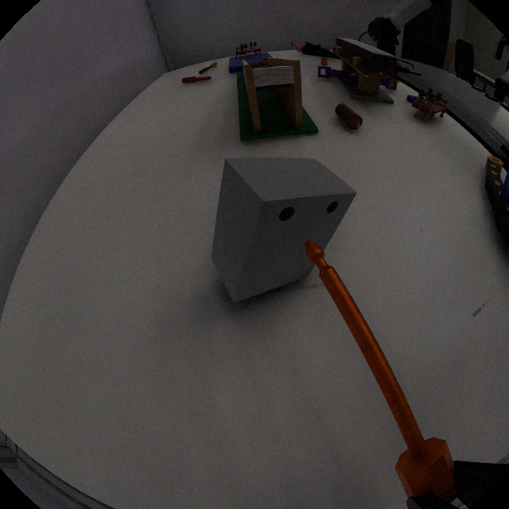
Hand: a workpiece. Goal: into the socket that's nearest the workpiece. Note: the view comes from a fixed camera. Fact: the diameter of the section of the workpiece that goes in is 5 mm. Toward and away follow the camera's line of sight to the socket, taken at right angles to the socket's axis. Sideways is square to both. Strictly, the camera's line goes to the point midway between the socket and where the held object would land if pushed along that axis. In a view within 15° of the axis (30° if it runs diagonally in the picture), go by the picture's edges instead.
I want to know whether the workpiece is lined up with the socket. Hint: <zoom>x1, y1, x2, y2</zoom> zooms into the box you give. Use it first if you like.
<zoom>200, 180, 380, 360</zoom>
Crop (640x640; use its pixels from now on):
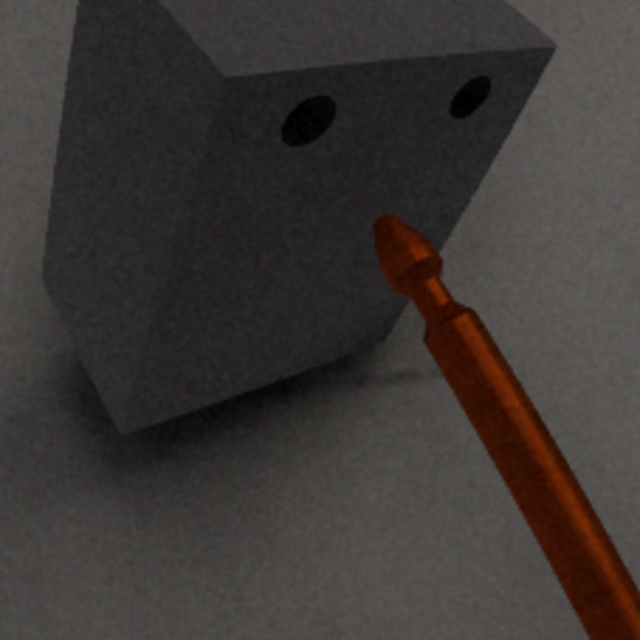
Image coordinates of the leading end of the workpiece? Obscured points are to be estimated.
(381, 219)
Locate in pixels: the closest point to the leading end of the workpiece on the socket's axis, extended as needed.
(403, 231)
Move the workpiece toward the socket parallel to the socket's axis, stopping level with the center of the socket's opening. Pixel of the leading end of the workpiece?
(283, 105)
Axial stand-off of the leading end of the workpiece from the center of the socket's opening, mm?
16.2 mm
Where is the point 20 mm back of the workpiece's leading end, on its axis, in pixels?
(502, 415)
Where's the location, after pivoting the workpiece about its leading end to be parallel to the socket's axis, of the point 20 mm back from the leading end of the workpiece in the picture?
(525, 397)
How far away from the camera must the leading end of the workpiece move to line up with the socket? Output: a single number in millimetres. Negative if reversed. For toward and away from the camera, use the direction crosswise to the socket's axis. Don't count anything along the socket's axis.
5.0
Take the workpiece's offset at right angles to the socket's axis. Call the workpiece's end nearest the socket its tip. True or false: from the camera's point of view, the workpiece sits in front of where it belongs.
True
